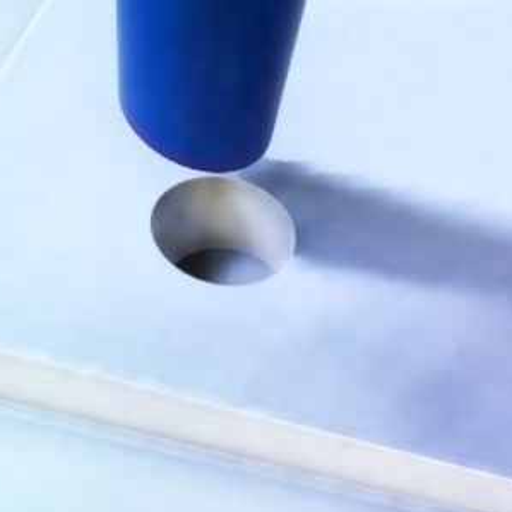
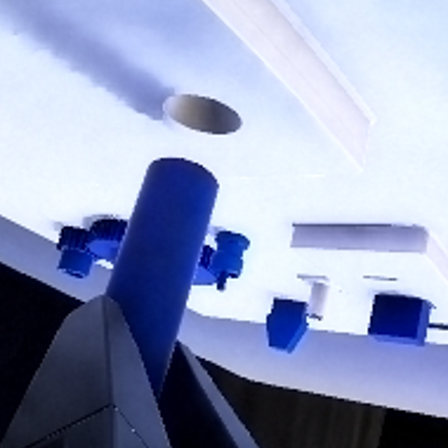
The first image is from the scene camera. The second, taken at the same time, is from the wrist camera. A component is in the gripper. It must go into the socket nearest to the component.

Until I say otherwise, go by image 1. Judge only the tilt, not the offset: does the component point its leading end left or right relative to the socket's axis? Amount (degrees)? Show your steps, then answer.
Leading end at (198, 111)
10 mm back along its center line: (206, 40)
If it were straight, that would be at (192, 26)
The difference has a component of 13.2 px right
At about 11.04 px/mm, that's 13.2 / 11.04 = 1.2 mm
Its rear end leans asin(1.2 / 10) = 7° that way, so its leading end points left
Final answer: 7° left
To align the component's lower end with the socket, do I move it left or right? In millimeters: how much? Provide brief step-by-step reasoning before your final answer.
Leading end at (198, 111), socket at (225, 228)
Gap along the axis ≈ 12.6 mm
Pushed straight in, it lands at (204, 194)
Its miss has a component of 19.5 px left
Scale that way ≈ 8.53 px/mm
Offset = 19.5 / 8.53 = 2.3 mm
Final answer: 2.3 mm right
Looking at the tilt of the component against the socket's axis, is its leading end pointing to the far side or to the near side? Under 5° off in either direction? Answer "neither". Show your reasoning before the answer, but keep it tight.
Leading end at (198, 111)
10 mm back along its center line: (206, 40)
If it were straight, that would be at (192, 26)
The difference has a component of 10.6 px to the near side
At about 7.19 px/mm, that's 10.6 / 7.19 = 1.5 mm
Its rear end leans asin(1.5 / 10) = 9° that way, so its leading end points to the far side
Final answer: far side
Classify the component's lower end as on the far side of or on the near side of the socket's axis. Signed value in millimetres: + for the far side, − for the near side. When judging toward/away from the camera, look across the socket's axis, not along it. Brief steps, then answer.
Image 1: leading end at (198, 111), socket at (225, 228)
Image 2: leading end at (183, 177), socket at (202, 115)
Let g be the gap along the axis, d the offset away from image 1's camera, and s the offset to the right in image 1
s ≈ -2.3 mm
In image 1 it looks 12.1 mm out along the axis: 0.66 g + 0.75 d + 0.01 s = 12.1
In image 2 it looks 13.7 mm out along the axis: 0.9 g + 0.38 d - 0.22 s = 13.7
Solving: g = 12.5 mm, d = 5.2 mm
Final answer: 5.2
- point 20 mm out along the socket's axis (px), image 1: (220, 90)
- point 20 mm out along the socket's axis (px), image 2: (179, 202)
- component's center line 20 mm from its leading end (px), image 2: (157, 260)
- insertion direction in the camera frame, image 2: [0.27, -0.95, 0.18]
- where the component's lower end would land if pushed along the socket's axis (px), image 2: (197, 125)
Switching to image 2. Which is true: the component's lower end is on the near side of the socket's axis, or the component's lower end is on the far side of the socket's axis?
far side
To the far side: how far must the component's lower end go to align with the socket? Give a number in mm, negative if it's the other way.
-5.6
